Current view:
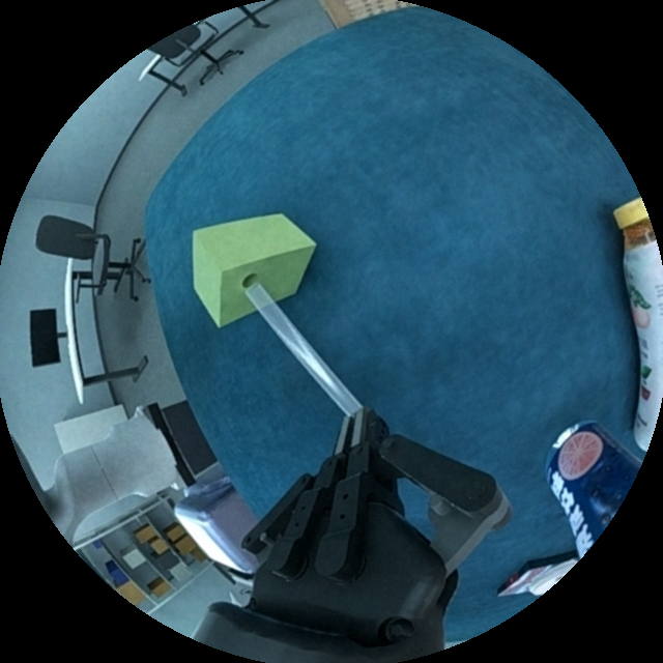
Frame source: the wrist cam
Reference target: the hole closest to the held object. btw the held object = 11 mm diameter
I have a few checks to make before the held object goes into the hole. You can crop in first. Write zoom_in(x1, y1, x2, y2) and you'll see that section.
zoom_in(210, 260, 320, 370)
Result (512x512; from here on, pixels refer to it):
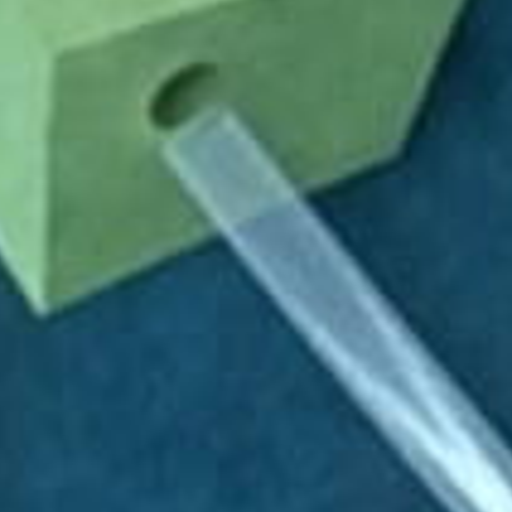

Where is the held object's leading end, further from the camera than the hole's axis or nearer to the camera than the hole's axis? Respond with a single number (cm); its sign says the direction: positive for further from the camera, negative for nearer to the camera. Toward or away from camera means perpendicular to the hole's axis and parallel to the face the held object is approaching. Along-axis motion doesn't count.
0.3

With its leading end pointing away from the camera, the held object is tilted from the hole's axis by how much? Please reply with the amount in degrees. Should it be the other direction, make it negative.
-14

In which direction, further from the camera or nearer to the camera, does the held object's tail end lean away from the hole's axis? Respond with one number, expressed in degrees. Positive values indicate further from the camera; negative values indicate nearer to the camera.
14
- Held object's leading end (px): (195, 130)
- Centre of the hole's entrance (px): (186, 96)
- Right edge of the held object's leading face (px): (227, 104)
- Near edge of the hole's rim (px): (170, 76)
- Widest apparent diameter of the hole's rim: 88 px
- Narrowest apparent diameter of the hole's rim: 48 px
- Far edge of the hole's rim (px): (201, 114)
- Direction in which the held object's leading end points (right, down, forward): [-0.64, -0.77, -0.03]
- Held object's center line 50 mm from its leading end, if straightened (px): (423, 403)
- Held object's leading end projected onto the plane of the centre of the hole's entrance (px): (183, 115)
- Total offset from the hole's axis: 0.4 cm
